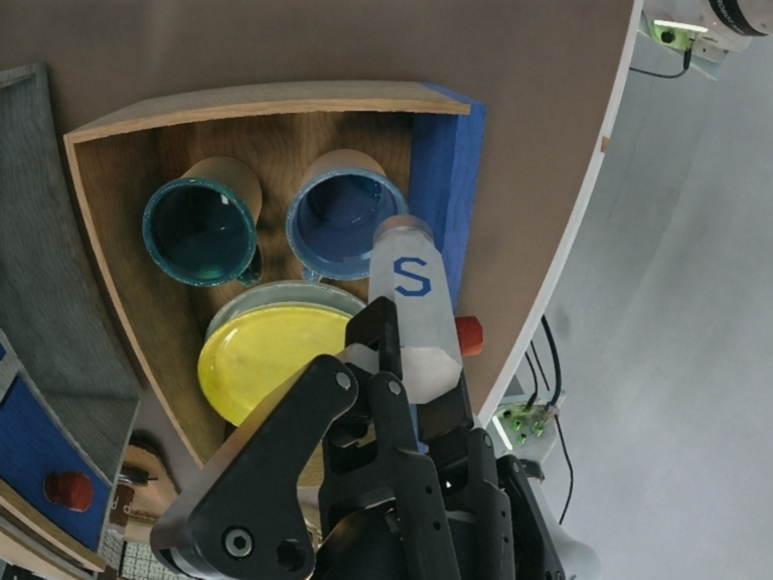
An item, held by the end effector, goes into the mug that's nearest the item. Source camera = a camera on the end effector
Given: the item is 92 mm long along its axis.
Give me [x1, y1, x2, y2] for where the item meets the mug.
[160, 80, 570, 490]
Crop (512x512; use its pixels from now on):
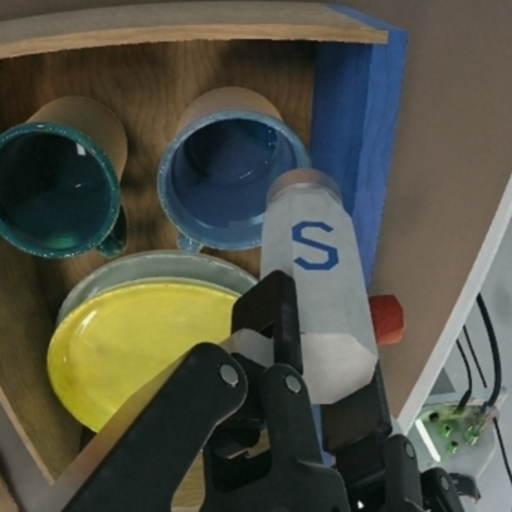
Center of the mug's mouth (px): (235, 185)
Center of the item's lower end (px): (303, 198)
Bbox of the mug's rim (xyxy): [164, 118, 306, 245]
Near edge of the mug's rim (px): (217, 120)
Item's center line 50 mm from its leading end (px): (309, 275)
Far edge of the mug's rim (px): (252, 243)
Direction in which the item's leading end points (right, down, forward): [-0.01, -0.64, 0.76]
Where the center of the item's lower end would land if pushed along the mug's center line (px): (292, 168)
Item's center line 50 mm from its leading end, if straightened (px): (328, 265)
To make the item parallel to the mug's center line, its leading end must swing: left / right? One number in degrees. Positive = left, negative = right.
8
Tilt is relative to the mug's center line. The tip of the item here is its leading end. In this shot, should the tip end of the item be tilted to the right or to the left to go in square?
It should be tilted to the left.
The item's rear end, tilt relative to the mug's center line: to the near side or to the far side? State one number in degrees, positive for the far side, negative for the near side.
3
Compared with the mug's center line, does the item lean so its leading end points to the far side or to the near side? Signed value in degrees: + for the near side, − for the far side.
3
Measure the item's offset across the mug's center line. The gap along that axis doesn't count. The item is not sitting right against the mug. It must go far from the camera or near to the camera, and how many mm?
Far from the camera, by 2 mm.
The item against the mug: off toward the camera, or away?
toward the camera
